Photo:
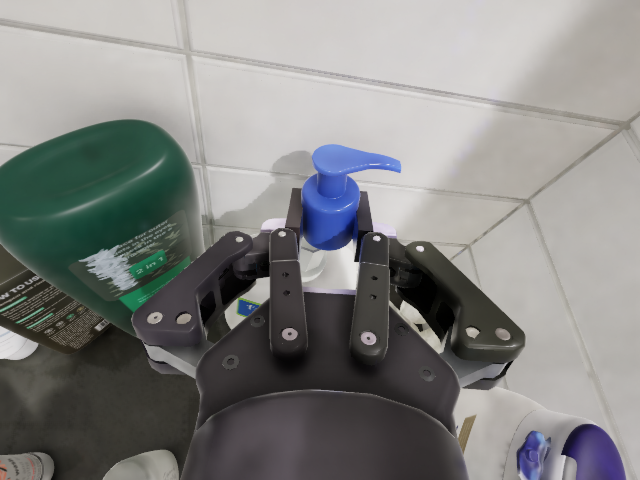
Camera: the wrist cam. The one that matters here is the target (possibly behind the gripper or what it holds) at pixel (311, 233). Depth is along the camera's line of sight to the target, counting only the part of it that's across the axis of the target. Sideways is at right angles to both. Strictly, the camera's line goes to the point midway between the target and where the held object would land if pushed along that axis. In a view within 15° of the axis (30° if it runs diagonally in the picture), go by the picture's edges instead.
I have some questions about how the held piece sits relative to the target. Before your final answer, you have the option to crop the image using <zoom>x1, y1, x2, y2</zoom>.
<zoom>260, 140, 420, 300</zoom>
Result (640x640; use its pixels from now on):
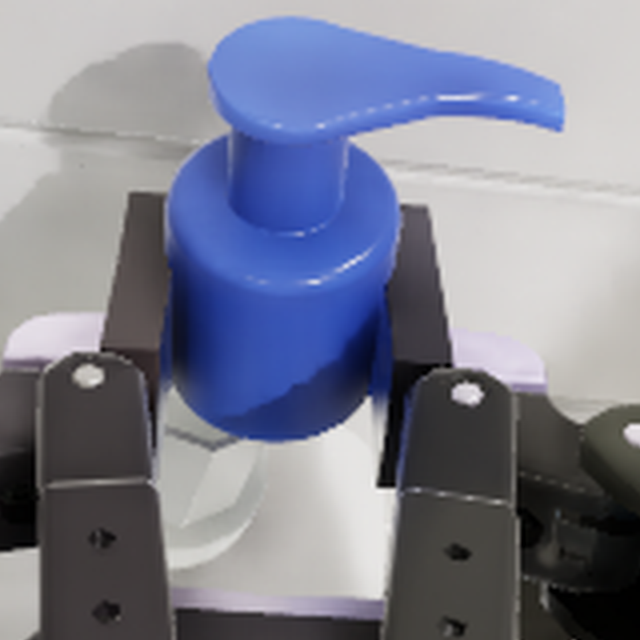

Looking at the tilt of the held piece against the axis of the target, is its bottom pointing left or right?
right

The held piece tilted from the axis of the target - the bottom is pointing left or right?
right

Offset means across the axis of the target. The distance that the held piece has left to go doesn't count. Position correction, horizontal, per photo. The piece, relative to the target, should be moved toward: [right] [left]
Left

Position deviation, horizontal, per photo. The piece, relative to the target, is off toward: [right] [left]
Right

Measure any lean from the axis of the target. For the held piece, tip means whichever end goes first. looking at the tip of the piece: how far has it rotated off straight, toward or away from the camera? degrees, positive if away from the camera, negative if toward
-7°

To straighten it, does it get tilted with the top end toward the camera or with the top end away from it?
Top toward

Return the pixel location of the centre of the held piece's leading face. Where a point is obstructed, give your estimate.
(271, 357)

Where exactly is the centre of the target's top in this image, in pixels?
(206, 372)

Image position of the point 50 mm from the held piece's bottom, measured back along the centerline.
(294, 76)

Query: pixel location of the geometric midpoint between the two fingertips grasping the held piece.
(276, 257)

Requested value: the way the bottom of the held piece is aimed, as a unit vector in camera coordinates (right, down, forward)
[-0.03, 0.62, 0.79]

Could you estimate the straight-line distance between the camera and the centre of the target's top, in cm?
20.5 cm

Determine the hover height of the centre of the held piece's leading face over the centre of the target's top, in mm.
7 mm

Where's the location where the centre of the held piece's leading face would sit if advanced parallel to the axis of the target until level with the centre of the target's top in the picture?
(260, 380)
